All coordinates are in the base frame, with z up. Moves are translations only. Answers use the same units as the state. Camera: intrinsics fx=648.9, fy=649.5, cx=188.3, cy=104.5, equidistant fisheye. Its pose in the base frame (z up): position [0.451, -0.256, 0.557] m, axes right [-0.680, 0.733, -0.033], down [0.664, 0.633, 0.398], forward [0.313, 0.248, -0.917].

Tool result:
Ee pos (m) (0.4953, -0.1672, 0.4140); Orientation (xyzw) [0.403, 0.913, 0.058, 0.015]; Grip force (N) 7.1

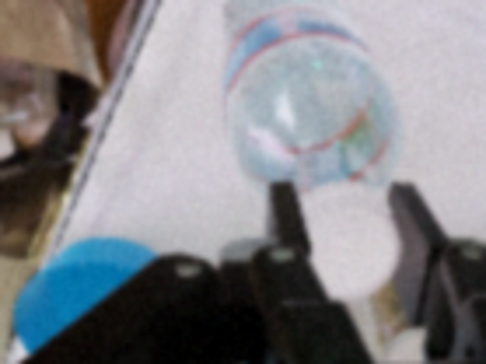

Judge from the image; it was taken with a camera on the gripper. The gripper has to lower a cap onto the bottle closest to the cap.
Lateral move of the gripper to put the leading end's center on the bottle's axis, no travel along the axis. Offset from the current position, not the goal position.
(-0.0005, 0.0035, 0.0000)
